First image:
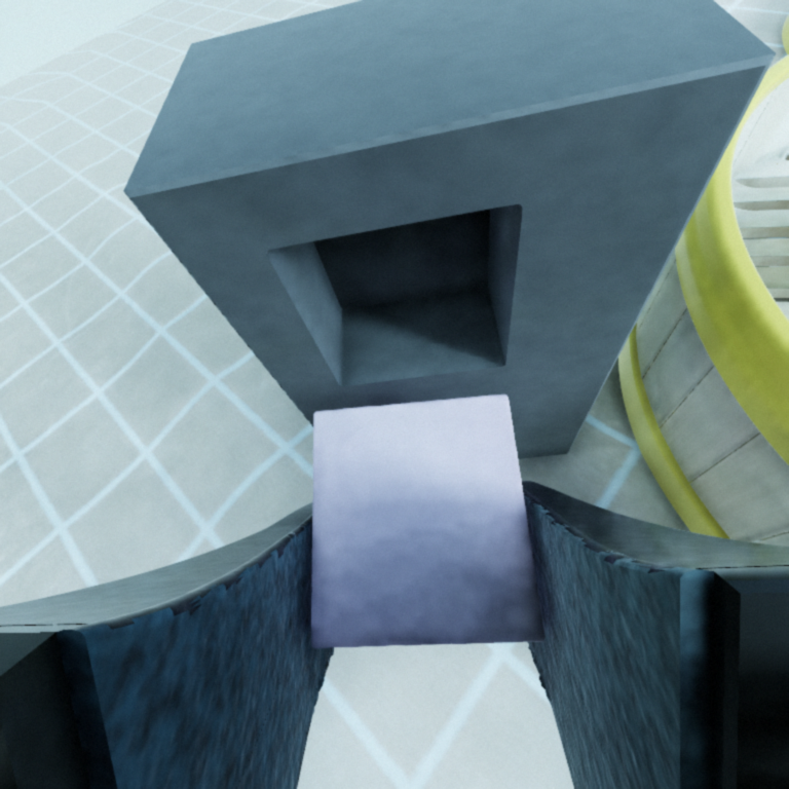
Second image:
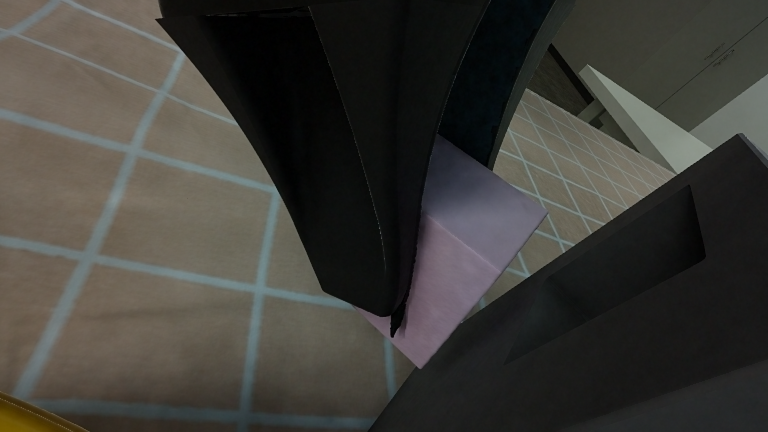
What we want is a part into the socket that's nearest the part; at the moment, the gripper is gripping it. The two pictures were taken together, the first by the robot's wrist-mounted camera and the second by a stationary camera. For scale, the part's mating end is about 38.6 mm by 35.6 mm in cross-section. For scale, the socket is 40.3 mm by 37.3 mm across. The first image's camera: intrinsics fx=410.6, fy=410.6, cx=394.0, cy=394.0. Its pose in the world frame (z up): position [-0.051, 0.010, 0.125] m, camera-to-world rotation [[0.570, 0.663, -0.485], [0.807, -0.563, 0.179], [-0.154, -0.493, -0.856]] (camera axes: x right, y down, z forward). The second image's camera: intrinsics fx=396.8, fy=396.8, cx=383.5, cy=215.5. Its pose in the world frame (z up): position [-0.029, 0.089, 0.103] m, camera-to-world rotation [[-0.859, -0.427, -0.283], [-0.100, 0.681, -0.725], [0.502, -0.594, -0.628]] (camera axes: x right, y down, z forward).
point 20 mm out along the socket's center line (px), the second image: [527, 202]
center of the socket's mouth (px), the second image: [598, 272]
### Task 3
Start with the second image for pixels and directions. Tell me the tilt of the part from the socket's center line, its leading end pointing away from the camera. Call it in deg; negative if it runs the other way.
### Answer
-6.6
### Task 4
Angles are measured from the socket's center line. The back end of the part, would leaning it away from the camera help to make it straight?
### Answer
No
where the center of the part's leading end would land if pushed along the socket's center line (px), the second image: [514, 319]
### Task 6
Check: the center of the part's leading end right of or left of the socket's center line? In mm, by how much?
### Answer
left, 20.4 mm
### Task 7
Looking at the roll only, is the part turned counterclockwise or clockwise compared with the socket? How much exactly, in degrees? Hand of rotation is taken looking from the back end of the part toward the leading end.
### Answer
clockwise, 1.9 degrees
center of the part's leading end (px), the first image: [416, 425]
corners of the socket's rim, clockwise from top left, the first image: [263, 250], [523, 202], [505, 365], [341, 388]
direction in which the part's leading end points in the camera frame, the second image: [0.73, 0.62, -0.28]
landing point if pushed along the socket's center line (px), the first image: [413, 389]
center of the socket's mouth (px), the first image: [408, 319]
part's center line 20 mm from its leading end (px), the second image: [426, 240]
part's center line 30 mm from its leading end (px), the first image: [426, 571]
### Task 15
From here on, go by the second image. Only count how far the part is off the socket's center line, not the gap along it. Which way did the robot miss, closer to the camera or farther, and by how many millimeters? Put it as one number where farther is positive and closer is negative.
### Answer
+14.4 mm
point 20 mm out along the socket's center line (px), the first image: [417, 416]
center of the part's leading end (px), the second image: [487, 290]
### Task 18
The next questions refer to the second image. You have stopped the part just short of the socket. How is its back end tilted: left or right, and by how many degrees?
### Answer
Left, 7.9°
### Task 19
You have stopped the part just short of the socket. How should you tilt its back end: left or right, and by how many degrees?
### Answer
Right, 7.9°
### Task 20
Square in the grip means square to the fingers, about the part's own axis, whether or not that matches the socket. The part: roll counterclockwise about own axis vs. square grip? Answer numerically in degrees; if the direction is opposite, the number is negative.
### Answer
+0.6
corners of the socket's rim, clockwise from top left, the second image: [544, 279], [689, 183], [707, 258], [502, 366]
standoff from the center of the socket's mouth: 9.5 mm
